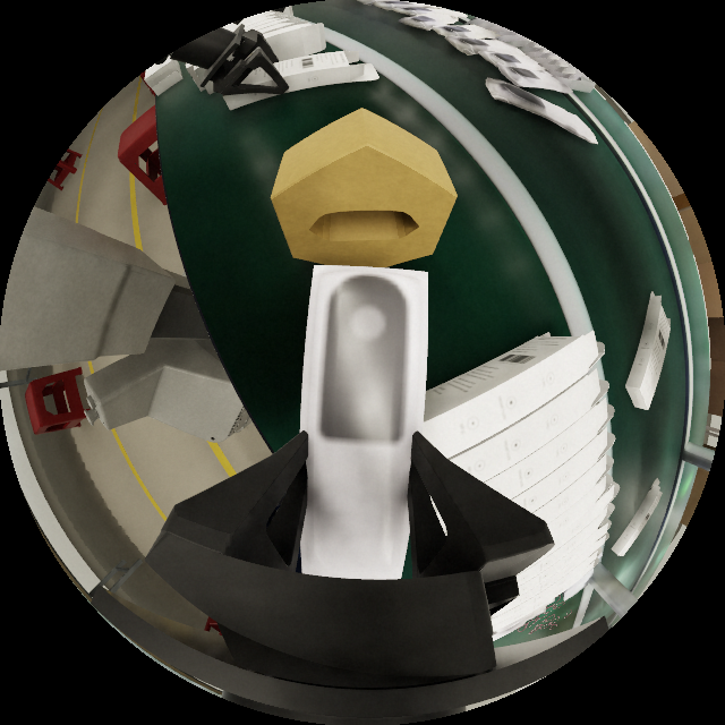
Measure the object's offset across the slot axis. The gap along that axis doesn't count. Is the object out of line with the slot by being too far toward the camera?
No
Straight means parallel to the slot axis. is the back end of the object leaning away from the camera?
yes
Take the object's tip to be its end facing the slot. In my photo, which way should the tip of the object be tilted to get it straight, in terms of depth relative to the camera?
Away from the camera
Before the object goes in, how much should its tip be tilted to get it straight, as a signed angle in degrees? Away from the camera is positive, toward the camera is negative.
+7.9°
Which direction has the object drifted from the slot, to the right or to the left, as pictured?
It has drifted to the right.
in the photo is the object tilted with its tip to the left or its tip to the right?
right
